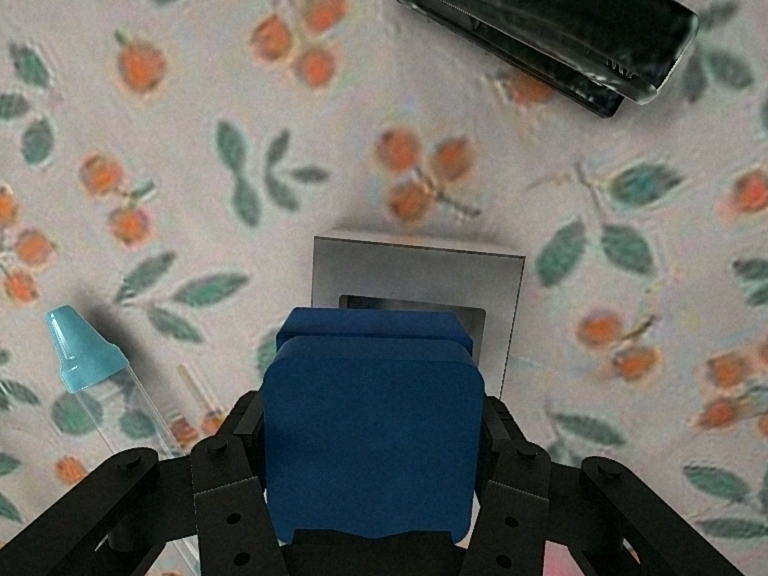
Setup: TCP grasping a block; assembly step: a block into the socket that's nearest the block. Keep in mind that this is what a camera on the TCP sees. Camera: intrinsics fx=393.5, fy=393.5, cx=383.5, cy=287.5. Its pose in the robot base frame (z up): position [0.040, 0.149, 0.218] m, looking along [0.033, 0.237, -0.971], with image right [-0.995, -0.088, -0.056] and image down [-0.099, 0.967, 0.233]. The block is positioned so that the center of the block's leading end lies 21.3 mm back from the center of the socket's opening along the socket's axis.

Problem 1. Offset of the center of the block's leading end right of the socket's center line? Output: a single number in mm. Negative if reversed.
-13.9
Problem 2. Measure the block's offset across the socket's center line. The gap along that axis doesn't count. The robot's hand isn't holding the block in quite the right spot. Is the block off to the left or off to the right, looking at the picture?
It's off to the left.
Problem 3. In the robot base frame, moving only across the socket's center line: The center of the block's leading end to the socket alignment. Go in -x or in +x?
-x
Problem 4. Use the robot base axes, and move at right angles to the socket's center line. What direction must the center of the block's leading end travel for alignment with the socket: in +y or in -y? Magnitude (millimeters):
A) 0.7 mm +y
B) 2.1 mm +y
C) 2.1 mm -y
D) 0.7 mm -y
B
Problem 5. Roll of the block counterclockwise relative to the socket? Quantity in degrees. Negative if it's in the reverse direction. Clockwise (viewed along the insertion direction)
+2.9
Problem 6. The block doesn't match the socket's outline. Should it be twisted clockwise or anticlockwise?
clockwise
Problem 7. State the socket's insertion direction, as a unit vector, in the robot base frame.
[0.00, 0.00, -1.00]
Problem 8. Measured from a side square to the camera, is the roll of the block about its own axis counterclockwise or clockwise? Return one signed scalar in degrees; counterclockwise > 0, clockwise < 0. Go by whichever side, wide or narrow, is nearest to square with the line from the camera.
-0.5
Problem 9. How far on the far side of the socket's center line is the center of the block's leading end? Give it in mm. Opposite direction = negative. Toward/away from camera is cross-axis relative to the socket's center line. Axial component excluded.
-2.2
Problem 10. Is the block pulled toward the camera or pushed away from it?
pulled
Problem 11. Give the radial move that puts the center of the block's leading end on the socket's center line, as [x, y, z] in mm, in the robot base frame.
[-13.9, 2.1, 0.0]
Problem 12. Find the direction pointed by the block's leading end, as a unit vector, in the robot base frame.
[0.07, 0.02, -1.00]
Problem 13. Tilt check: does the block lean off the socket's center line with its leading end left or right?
left
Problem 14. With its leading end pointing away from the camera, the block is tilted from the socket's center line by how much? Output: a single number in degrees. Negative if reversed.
+0.9
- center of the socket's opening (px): (405, 368)
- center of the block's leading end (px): (372, 382)
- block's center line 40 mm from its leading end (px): (371, 440)
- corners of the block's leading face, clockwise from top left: (293, 305), (455, 311), (444, 451), (295, 448)
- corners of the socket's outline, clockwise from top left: (339, 293), (487, 308), (467, 438), (331, 422)
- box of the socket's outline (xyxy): [331, 293, 487, 438]
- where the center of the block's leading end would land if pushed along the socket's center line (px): (376, 361)
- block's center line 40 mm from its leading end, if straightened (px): (361, 442)
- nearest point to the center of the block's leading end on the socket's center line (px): (405, 390)
